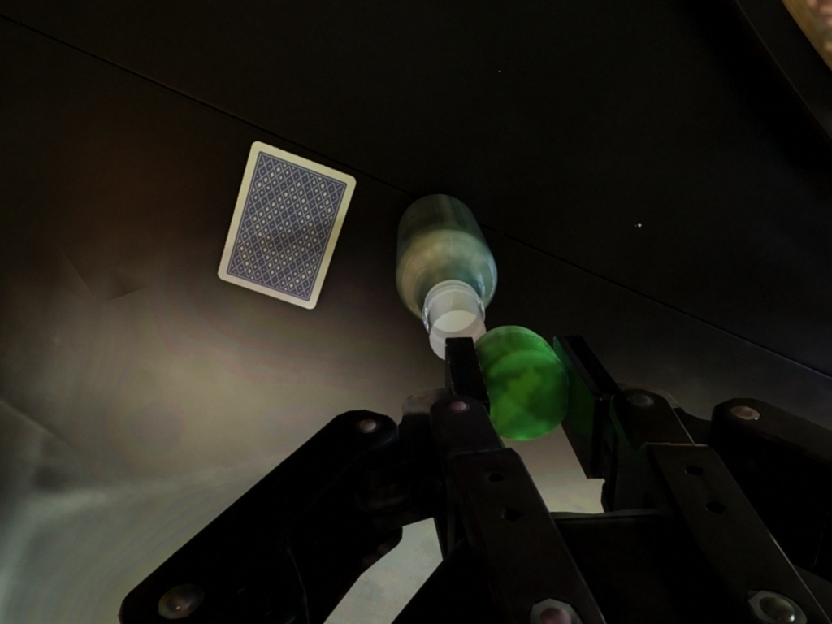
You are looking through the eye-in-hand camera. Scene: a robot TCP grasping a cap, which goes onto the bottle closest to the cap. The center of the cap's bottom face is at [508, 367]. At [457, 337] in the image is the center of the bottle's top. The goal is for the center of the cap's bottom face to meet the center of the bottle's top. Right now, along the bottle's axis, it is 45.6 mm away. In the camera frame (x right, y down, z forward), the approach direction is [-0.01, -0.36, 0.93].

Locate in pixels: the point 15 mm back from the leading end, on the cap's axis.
[518, 385]
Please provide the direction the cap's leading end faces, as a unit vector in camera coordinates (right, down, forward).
[-0.02, -0.24, 0.97]
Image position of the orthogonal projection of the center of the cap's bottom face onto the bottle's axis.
[469, 399]
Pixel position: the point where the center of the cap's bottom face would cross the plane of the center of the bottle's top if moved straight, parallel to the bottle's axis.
[489, 310]
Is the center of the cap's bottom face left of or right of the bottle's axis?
right
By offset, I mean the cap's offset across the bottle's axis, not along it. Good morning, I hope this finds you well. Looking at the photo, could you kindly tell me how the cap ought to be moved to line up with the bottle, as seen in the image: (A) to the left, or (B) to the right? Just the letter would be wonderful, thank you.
A
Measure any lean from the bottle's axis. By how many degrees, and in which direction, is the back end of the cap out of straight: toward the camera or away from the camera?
6.6°, toward the camera
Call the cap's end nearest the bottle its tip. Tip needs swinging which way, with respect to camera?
Toward the camera.
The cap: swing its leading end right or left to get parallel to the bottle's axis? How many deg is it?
2.6 degrees right
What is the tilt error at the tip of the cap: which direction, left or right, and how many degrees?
Left, 2.6°
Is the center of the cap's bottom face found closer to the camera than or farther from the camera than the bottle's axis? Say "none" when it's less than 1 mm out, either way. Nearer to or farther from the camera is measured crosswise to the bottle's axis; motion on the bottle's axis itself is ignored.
closer
